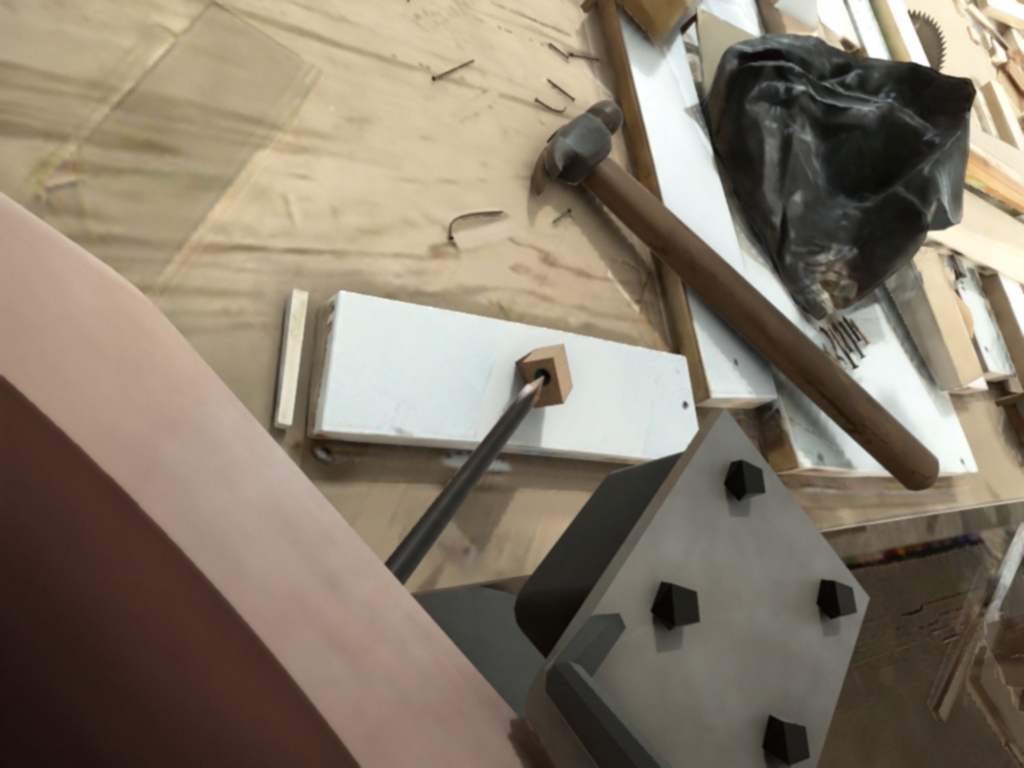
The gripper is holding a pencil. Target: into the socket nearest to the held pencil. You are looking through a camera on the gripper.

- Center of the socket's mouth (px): (542, 377)
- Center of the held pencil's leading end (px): (543, 377)
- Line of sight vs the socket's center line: 18°
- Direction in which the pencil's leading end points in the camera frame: [0.36, -0.42, 0.83]
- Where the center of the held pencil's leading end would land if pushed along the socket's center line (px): (547, 371)
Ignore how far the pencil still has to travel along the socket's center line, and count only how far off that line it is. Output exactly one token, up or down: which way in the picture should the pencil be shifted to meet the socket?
down
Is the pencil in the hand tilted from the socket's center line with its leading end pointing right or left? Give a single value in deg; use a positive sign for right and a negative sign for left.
+8
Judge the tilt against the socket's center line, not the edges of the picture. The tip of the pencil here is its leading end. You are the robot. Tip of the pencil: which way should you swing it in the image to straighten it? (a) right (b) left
b
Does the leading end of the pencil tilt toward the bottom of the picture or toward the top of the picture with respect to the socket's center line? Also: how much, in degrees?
Up, 10°
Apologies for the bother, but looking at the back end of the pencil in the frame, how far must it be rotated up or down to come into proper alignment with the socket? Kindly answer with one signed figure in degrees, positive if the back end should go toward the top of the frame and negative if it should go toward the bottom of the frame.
+10°
